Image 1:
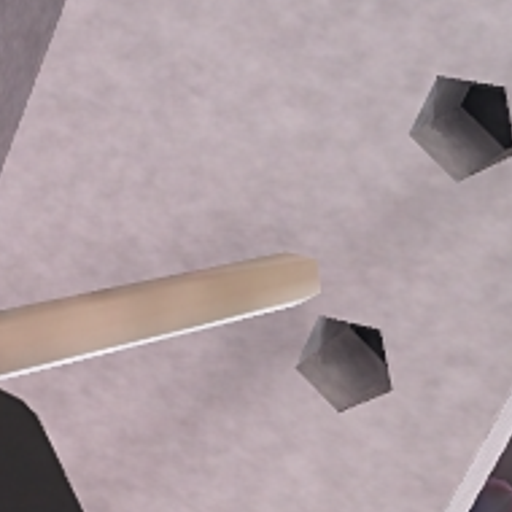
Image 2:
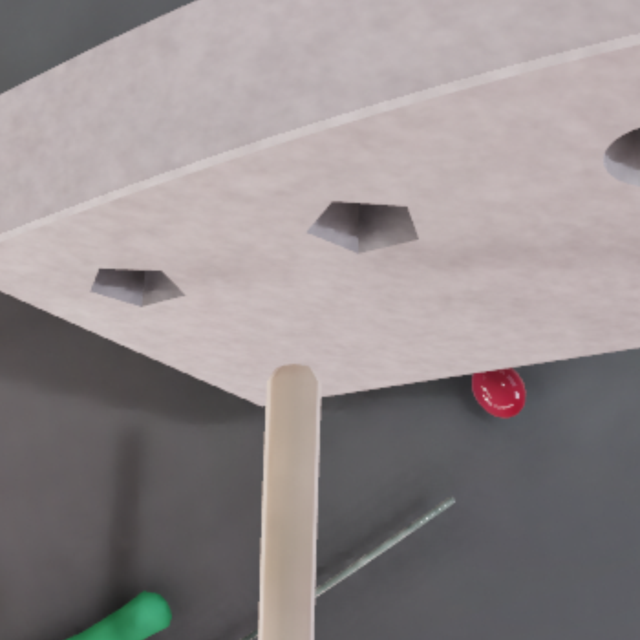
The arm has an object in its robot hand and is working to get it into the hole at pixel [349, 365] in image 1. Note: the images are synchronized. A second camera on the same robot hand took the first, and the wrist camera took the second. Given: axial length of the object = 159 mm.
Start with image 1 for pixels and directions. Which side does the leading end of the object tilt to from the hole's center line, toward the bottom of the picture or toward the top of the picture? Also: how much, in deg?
8° down
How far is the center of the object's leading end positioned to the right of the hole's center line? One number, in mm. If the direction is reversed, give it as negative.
-1.3
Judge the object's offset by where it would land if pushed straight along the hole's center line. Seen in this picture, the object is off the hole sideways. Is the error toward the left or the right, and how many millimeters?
Toward the left, 1.3 mm
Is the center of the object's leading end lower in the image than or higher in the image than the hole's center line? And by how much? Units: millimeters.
10.4 mm higher
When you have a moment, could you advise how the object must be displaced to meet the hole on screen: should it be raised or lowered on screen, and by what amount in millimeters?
Lowered, 10.4 mm
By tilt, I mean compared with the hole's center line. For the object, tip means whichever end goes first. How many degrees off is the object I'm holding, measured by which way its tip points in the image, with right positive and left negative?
5°
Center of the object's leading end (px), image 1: (307, 277)
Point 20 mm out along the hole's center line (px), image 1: (260, 434)
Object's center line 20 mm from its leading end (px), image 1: (192, 304)
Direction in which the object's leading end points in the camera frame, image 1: [0.61, -0.15, 0.78]
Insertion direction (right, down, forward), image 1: [0.55, -0.30, 0.78]
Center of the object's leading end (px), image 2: (293, 363)
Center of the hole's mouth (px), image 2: (361, 224)
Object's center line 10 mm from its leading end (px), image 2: (289, 481)
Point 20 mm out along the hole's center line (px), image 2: (359, 473)
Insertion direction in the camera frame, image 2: [0.01, -0.96, 0.29]
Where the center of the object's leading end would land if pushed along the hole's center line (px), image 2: (297, 270)
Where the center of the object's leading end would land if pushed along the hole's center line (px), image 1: (345, 253)
